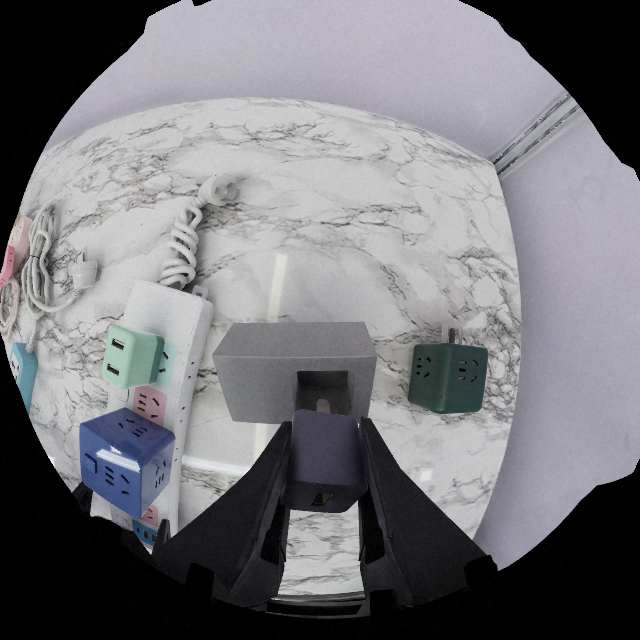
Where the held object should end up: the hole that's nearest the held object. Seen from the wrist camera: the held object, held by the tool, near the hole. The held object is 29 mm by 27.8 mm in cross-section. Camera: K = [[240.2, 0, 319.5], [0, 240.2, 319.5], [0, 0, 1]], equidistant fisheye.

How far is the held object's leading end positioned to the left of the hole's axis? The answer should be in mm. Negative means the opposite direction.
1.8

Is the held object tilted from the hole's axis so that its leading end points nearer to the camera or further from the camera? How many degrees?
further, 0.5°

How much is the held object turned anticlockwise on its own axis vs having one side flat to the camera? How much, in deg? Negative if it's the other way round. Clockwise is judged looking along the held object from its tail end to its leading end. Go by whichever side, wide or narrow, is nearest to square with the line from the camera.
-14.4

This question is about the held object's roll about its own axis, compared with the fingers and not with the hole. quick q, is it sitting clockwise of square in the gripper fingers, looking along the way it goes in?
yes

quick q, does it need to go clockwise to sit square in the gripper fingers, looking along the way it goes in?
no

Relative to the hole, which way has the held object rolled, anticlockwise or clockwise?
clockwise

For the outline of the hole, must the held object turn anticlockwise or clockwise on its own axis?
anticlockwise

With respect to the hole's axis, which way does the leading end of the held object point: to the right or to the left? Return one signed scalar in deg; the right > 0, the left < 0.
-0.2

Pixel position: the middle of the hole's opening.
(323, 395)

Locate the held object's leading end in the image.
(319, 408)

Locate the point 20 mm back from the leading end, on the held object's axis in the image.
(320, 440)

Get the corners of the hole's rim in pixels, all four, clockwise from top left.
(289, 371), (356, 370), (351, 416), (294, 416)

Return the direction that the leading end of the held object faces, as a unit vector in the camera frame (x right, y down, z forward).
[-0.01, -0.42, 0.91]

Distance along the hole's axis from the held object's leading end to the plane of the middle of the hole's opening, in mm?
8.9 mm

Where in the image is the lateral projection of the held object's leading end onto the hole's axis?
(323, 407)

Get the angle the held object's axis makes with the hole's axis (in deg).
0.5°
